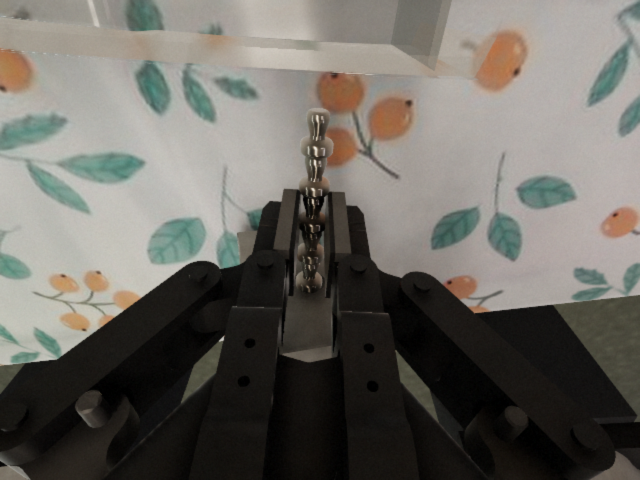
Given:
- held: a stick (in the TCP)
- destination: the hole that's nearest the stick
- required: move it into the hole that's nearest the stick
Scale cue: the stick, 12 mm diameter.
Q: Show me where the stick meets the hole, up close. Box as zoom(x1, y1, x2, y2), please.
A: zoom(240, 210, 360, 330)
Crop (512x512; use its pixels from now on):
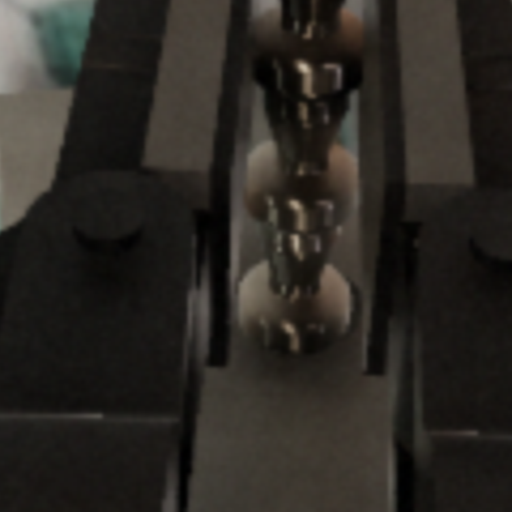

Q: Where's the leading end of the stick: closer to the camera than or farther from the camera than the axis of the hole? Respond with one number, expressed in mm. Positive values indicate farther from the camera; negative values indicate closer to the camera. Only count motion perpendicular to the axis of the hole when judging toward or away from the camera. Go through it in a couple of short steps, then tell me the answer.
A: Leading end at (293,325), hole at (299,304)
Gap along the axis ≈ 1.4 mm
Pushed straight in, it lands at (292,336)
Its miss has a component of 31.6 px closer to the camera
Scale that way ≈ 5.93 px/mm
Offset = 31.6 / 5.93 = 5.3 mm
So: -5.3

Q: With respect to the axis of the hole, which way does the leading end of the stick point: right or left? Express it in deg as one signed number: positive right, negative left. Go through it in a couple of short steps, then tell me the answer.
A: Leading end at (293,325)
30 mm back along its center line: (306,88)
If it were straight, that would be at (302,87)
The difference has a component of 3.8 px right
At about 10.33 px/mm, that's 3.8 / 10.33 = 0.4 mm
Its rear end leans asin(0.4 / 30) = 1° that way, so its leading end points left
So: -1
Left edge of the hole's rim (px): (233,302)
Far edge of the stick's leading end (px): (294,290)
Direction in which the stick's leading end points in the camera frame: [-0.06, 0.83, 0.55]
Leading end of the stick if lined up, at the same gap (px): (300,294)
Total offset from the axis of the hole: 5.4 mm
